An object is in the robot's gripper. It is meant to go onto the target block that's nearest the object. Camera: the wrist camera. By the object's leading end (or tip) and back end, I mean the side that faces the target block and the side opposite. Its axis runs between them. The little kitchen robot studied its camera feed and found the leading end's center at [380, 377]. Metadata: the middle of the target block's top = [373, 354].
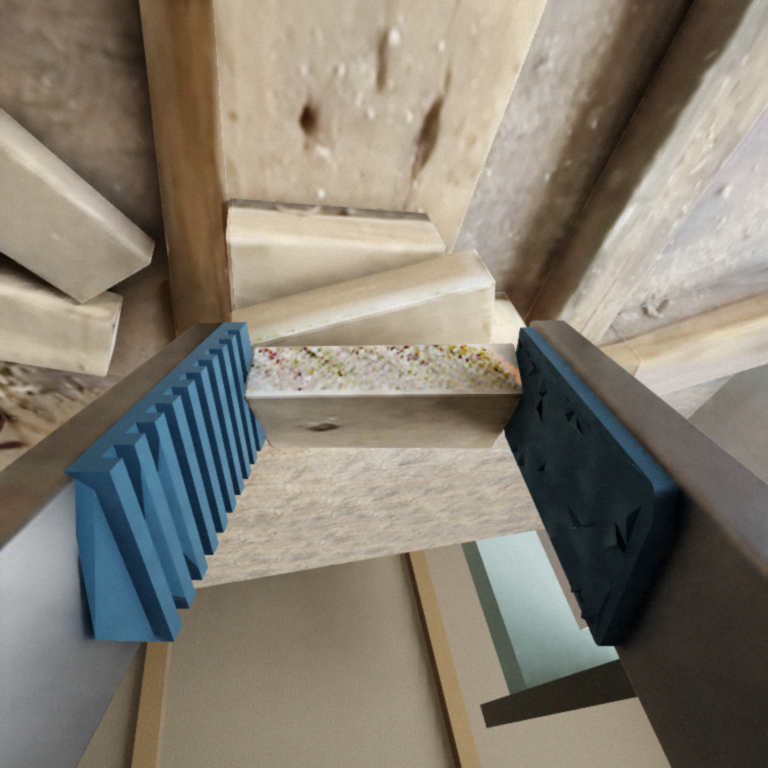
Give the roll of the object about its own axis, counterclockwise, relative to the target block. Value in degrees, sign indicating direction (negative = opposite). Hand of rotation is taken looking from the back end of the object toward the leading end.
-7
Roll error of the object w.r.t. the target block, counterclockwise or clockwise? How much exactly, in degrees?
7° clockwise
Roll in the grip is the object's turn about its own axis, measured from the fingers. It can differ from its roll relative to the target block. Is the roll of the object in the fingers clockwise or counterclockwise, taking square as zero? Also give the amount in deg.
1° counterclockwise
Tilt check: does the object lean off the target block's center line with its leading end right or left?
right
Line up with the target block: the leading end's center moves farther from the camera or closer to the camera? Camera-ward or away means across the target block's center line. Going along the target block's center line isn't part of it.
farther
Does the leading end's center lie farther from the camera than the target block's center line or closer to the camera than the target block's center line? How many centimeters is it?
0.10 cm closer
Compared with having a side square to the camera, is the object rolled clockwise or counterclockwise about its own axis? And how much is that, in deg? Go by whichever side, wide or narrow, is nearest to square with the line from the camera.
3° counterclockwise
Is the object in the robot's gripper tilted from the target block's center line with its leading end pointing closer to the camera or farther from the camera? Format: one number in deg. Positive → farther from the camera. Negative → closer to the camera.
-8
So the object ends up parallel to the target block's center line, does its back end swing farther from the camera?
no
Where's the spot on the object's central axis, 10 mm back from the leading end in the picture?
[379, 423]
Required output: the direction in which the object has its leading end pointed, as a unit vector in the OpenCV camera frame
[0.02, -0.86, 0.50]
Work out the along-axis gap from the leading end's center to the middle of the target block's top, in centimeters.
0.75
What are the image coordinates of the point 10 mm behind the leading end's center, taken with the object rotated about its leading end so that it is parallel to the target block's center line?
[391, 417]
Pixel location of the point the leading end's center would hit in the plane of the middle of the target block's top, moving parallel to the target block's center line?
[373, 351]
